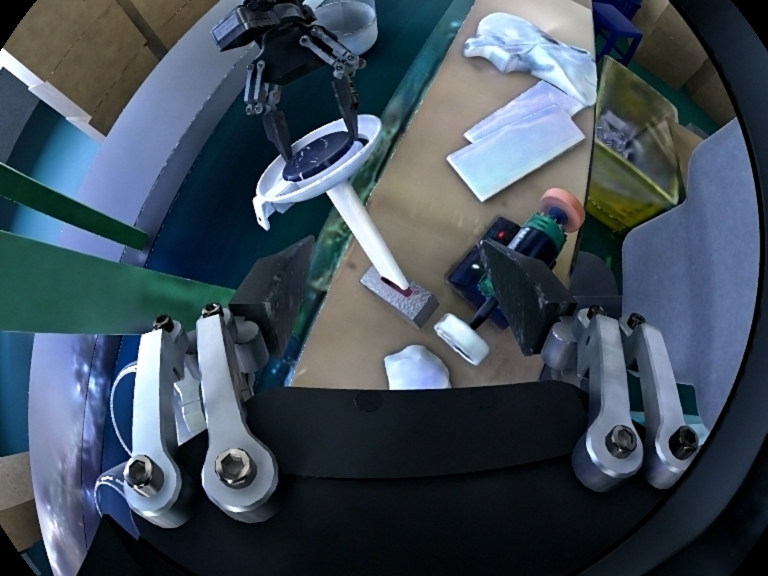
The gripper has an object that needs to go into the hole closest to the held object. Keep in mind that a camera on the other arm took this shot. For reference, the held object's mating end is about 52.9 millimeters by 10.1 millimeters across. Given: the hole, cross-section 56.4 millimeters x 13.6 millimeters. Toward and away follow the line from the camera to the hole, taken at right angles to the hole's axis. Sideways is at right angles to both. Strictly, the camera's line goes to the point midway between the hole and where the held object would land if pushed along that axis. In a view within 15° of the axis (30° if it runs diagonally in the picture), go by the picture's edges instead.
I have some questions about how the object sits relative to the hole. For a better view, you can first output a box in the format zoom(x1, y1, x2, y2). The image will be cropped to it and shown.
zoom(290, 170, 480, 360)
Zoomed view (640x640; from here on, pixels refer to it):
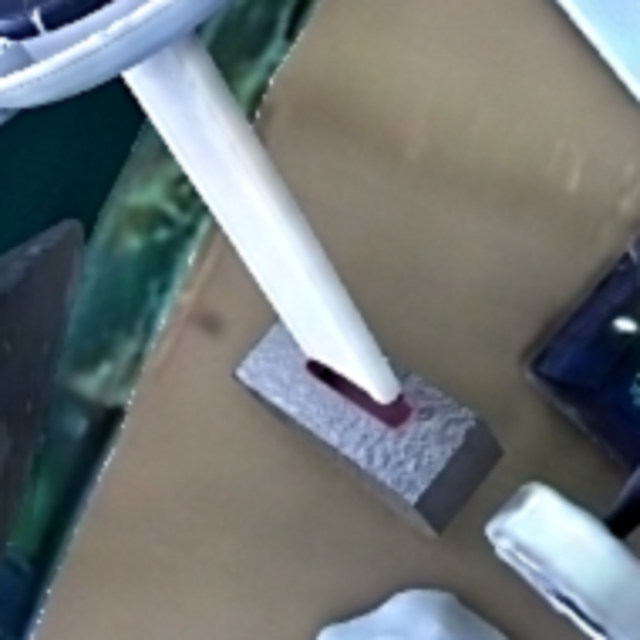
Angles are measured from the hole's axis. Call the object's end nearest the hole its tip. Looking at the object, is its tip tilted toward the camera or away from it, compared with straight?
toward
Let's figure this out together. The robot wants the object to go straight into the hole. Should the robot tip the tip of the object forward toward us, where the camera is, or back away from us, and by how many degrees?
Back away from us, 5.5 degrees.
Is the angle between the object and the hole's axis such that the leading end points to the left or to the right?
left
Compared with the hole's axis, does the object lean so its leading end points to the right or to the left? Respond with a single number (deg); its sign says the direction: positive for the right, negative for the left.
-4.6
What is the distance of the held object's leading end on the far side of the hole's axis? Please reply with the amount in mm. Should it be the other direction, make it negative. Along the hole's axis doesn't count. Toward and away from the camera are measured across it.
-2
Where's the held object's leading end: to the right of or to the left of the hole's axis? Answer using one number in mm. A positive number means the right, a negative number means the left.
+2
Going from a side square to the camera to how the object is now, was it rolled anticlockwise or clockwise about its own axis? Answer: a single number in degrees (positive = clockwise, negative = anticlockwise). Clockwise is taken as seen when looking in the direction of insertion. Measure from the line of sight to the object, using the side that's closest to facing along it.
-19.8
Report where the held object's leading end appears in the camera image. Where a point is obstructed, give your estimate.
(351, 369)
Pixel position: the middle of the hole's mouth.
(358, 385)
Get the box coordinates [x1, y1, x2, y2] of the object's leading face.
[305, 337, 399, 403]
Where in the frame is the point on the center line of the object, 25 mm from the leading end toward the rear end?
(326, 329)
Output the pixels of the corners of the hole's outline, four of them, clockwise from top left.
(322, 342), (419, 404), (397, 431), (302, 367)
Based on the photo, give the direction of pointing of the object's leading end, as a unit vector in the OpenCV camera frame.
[0.38, 0.57, 0.73]
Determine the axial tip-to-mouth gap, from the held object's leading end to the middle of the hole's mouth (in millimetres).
14
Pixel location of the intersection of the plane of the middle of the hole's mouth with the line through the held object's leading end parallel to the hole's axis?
(364, 385)
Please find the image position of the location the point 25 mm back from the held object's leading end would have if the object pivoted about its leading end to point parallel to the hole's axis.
(325, 336)
